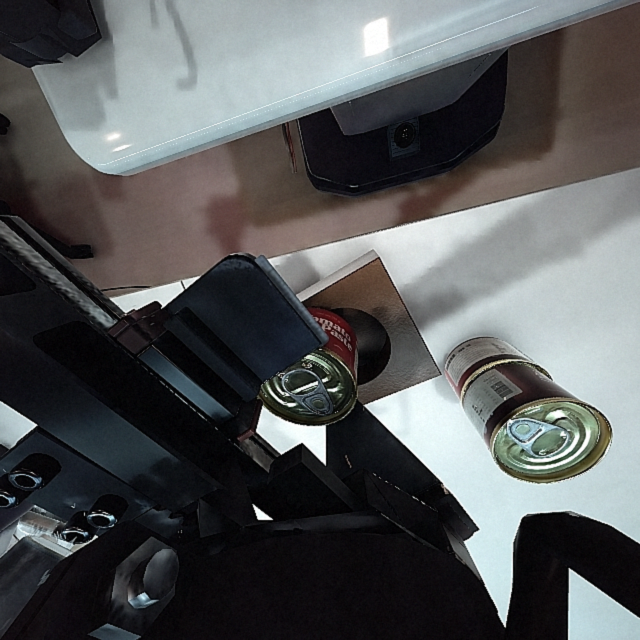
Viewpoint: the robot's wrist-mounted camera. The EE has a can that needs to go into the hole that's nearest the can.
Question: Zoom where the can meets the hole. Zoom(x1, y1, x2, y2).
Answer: zoom(200, 250, 430, 480)
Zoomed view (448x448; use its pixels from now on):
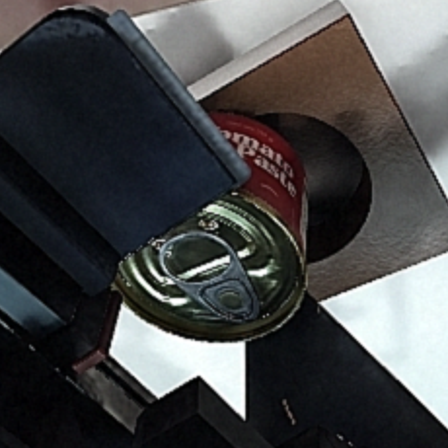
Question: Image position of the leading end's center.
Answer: (225, 183)
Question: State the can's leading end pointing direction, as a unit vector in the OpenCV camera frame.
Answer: [0.17, -0.48, 0.86]
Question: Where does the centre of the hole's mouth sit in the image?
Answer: (282, 194)
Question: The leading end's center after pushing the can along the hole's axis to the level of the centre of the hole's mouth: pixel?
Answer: (227, 178)
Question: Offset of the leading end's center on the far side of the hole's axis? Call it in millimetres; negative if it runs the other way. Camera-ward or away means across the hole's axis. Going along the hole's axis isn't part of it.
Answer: -2.0
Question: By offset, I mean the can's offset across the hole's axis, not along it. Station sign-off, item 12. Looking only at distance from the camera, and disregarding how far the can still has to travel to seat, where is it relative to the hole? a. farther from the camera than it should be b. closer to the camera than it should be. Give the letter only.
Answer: b
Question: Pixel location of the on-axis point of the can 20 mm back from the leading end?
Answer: (212, 223)
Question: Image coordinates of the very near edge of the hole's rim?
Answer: (300, 113)
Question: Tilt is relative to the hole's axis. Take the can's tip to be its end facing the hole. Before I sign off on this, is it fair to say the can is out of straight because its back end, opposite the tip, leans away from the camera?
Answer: Yes
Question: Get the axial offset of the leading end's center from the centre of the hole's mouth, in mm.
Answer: 3.9
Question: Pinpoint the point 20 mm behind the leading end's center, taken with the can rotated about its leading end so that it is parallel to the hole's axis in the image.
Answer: (215, 216)
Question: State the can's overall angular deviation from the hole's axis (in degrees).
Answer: 8
